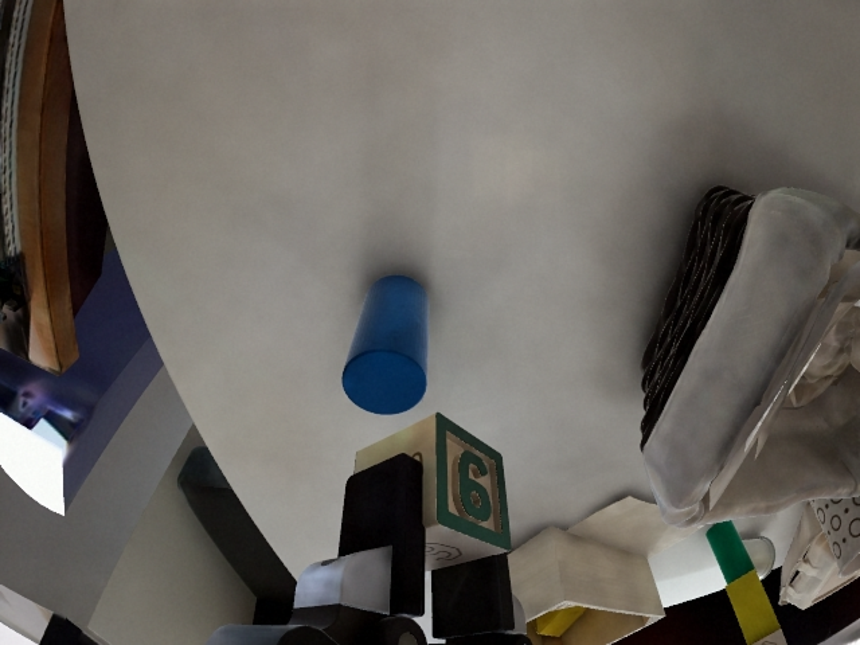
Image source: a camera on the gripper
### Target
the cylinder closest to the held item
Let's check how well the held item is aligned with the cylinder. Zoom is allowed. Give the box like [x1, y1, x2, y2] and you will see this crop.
[200, 260, 540, 600]
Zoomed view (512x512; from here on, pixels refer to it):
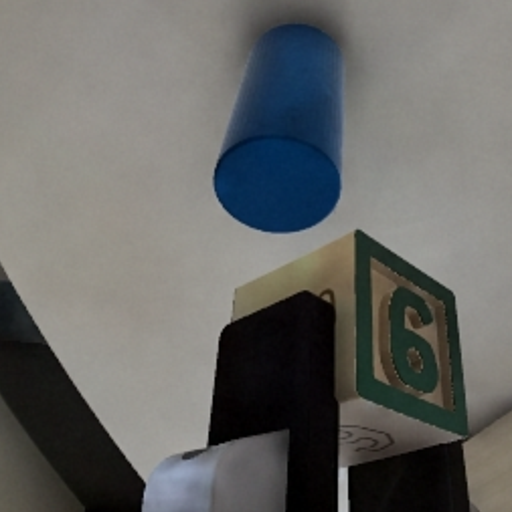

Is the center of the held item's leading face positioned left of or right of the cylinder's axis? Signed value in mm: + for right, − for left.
15.8

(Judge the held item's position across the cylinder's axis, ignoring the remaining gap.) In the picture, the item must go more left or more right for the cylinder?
More left

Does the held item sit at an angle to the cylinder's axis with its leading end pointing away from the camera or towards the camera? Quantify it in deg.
12 degrees towards

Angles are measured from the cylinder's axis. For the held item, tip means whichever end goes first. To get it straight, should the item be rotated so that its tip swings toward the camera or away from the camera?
Away from the camera

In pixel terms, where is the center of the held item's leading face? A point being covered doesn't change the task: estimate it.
(345, 290)

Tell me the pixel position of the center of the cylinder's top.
(276, 189)

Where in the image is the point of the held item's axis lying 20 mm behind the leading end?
(345, 386)

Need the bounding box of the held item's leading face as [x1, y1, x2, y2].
[235, 225, 454, 339]

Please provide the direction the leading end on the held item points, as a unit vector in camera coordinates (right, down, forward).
[0.00, -0.67, 0.74]

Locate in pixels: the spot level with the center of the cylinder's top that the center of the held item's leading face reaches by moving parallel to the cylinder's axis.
(346, 195)

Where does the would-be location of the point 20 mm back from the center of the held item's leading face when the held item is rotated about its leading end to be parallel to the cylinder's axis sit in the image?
(345, 374)
